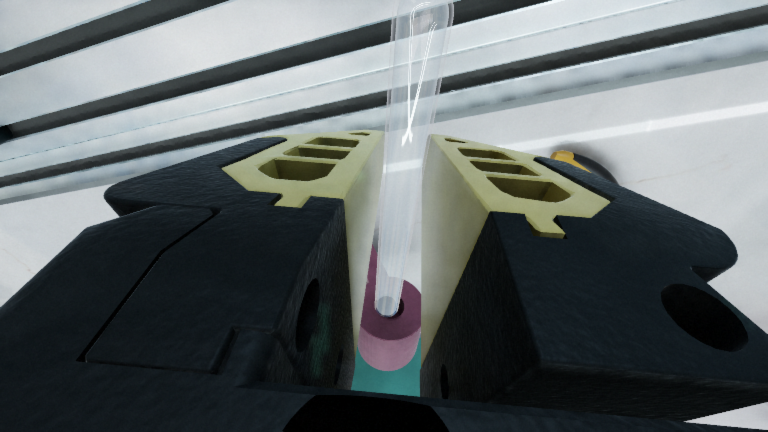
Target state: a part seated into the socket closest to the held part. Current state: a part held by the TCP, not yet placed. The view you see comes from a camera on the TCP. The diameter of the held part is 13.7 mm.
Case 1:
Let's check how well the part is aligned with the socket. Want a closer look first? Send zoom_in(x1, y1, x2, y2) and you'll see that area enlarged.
zoom_in(330, 240, 430, 340)
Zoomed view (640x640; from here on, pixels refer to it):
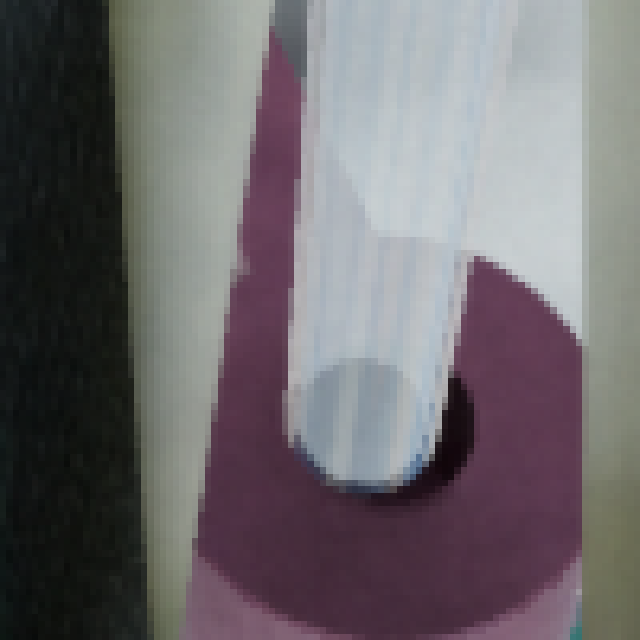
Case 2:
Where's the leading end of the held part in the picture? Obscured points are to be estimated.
(362, 420)
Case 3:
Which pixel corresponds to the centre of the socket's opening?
(386, 419)
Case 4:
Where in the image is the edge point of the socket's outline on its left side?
(296, 410)
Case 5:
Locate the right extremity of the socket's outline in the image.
(475, 428)
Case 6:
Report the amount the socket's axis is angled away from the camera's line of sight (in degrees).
30°
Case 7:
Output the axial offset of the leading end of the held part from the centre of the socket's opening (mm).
2 mm
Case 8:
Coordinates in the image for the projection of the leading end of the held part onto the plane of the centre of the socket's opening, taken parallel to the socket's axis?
(361, 431)
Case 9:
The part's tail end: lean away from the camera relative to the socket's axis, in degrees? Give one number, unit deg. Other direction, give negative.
-5
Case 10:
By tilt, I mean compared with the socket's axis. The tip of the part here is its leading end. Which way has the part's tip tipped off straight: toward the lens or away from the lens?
Away from the lens, by 5°.
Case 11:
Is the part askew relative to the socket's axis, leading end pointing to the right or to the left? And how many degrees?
left, 1°
